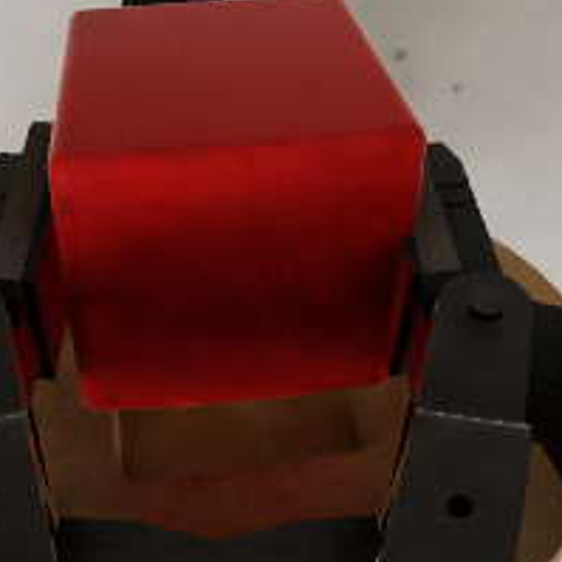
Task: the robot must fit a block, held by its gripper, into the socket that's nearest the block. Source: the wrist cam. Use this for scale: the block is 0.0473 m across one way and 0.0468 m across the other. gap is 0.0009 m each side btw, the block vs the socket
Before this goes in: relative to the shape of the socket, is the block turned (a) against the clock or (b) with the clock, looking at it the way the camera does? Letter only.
b
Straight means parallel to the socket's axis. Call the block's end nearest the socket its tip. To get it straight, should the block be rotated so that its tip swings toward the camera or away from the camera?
Toward the camera
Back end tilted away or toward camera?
toward
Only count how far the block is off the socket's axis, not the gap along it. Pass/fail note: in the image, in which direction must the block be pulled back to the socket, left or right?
Right
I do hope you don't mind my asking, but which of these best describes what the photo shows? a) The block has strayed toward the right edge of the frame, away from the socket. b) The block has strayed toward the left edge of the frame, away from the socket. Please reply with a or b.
b
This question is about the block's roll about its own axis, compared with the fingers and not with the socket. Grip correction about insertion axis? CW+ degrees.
+5°
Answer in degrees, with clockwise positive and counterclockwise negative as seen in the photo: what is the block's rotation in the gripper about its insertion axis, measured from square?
-5°
